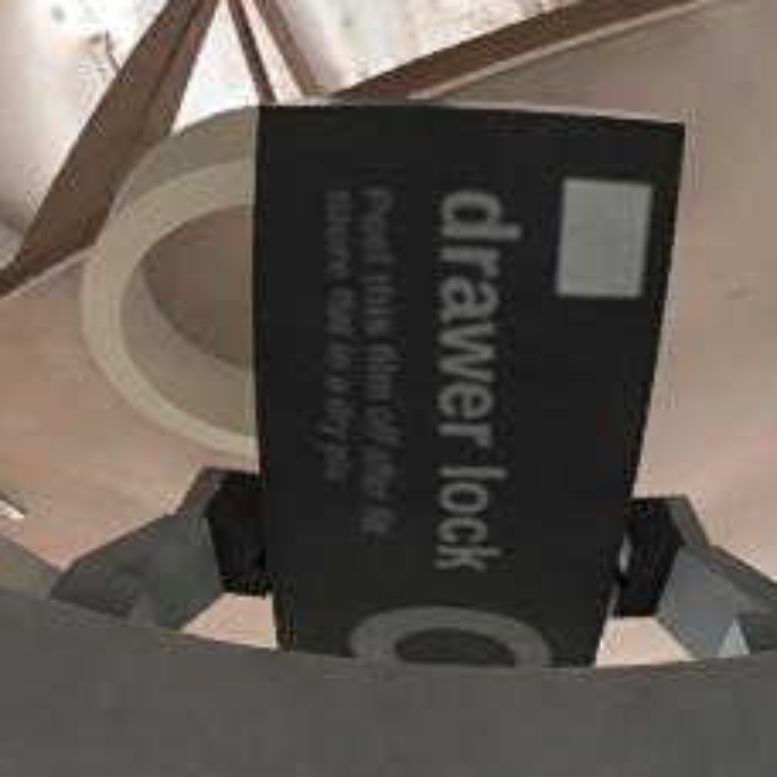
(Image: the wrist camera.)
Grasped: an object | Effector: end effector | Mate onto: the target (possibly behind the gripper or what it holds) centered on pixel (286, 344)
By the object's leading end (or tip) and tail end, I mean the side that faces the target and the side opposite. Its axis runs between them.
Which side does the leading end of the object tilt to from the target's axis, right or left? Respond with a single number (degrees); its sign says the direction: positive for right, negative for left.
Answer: +10.5
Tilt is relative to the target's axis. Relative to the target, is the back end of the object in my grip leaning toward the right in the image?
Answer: No
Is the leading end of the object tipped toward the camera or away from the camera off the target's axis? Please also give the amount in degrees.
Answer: 22.9 degrees away
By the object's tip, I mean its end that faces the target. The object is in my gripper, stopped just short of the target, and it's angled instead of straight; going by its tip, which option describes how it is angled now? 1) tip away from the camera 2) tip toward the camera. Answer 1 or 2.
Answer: 1
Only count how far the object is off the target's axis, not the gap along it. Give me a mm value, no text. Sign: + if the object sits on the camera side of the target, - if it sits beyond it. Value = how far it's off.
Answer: -8
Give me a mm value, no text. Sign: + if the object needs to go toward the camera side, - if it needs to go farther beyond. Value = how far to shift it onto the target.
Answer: 8
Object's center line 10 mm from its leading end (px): (431, 533)
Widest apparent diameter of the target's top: 415 px
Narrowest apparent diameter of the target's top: 298 px
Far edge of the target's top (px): (306, 459)
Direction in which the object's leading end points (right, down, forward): [-0.03, -0.35, 0.94]
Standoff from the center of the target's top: 35 mm
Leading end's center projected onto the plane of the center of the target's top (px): (414, 363)
